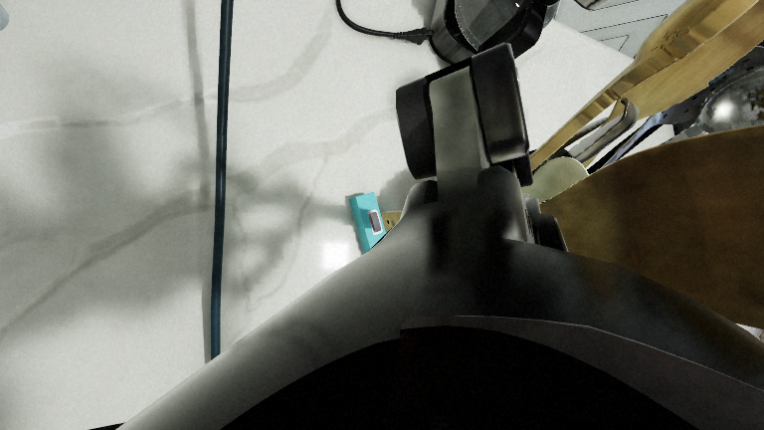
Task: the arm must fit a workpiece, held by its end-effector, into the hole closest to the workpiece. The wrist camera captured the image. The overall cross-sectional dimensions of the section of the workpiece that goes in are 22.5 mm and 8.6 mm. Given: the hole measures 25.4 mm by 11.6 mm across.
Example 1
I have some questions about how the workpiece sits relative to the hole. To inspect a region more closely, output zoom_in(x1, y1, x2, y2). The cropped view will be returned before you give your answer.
zoom_in(320, 180, 420, 280)
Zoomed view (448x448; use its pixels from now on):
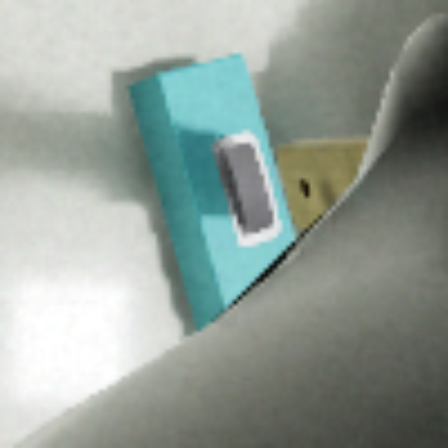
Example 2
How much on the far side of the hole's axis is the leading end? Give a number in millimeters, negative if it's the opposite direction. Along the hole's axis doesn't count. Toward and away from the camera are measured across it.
1.5
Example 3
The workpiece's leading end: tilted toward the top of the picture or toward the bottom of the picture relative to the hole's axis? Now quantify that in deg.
3° up
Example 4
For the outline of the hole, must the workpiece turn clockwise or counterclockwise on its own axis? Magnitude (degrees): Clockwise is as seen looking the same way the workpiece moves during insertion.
0°
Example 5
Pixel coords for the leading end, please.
[296, 183]
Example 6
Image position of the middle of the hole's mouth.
[247, 188]
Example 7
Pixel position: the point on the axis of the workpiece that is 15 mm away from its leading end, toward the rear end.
[321, 183]
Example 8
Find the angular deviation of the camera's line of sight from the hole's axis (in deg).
23
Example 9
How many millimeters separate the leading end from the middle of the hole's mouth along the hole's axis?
Unclear at this size: roughly 3 to 39 mm. A closer look would help.
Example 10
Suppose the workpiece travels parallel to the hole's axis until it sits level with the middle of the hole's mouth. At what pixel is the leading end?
[252, 188]
